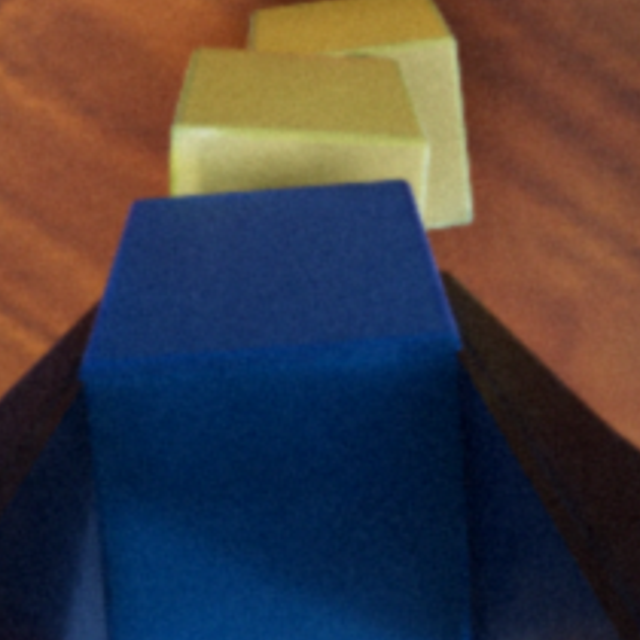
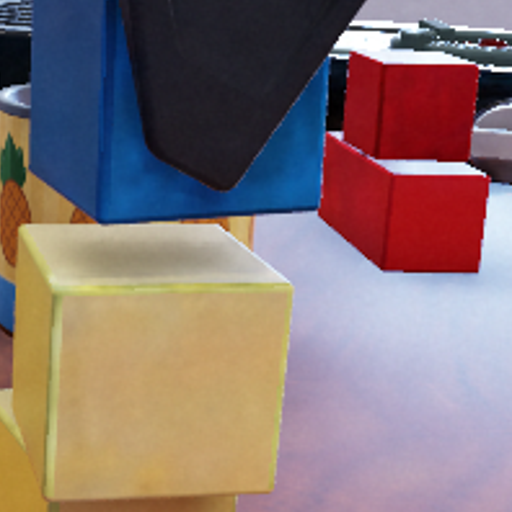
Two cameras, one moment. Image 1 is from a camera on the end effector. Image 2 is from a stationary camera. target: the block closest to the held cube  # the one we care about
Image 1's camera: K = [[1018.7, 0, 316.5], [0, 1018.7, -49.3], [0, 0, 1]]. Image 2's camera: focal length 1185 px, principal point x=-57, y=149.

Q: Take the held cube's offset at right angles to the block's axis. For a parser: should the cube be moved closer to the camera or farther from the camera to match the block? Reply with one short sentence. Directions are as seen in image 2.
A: It should be moved farther from the camera.

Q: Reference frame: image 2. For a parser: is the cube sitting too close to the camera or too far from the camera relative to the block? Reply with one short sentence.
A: It is too close to the camera.

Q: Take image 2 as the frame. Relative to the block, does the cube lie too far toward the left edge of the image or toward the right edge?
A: It lies too far toward the right edge.

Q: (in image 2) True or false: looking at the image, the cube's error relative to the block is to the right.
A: True

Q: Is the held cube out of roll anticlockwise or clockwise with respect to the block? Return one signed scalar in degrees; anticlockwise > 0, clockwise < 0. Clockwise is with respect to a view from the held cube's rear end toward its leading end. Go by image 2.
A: 6
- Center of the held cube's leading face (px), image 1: x=280, y=317
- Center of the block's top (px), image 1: x=295, y=258
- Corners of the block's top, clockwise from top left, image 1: x=169, y=126, x=432, y=134, x=414, y=382, x=164, y=378
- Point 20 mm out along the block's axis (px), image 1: x=300, y=366
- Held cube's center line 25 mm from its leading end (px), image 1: x=282, y=485
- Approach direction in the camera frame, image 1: [-0.04, -0.21, 0.98]
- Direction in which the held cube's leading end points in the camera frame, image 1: [-0.04, -0.20, 0.98]
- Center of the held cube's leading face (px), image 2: x=165, y=191
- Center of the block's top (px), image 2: x=144, y=251
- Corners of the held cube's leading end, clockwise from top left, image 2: x=26, y=172, x=219, y=162, x=325, y=213, x=98, y=228
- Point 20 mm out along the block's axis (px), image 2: x=153, y=105
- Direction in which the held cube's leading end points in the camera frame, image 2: [-0.01, 0.98, 0.21]
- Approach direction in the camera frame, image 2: [-0.02, 0.98, 0.21]
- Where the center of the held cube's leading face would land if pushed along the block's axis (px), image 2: x=161, y=254
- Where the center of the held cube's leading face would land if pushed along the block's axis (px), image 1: x=280, y=273

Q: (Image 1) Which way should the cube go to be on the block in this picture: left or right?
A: right

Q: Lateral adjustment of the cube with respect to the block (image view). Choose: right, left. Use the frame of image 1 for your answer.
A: Right

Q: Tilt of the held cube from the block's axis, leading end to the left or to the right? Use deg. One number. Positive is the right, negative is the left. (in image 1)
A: 0

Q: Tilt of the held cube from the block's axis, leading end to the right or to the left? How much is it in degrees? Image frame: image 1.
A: 0°
